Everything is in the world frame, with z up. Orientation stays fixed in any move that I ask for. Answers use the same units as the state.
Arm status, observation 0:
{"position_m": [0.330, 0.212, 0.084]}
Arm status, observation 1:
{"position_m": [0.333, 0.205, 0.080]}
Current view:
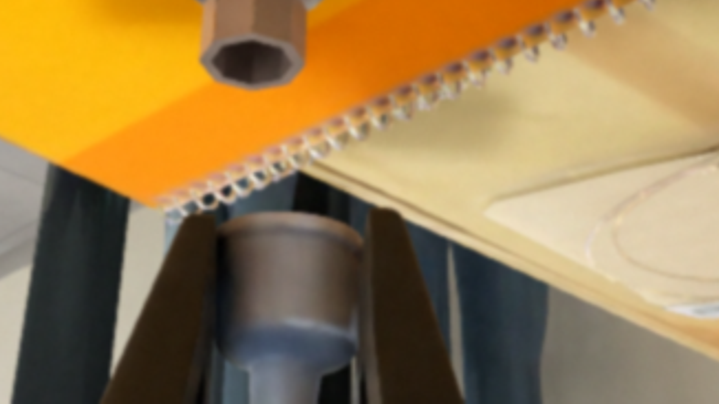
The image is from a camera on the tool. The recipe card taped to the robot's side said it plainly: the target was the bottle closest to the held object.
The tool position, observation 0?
[0.330, 0.212, 0.084]
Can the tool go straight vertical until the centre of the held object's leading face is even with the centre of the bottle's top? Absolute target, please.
[0.333, 0.205, 0.058]
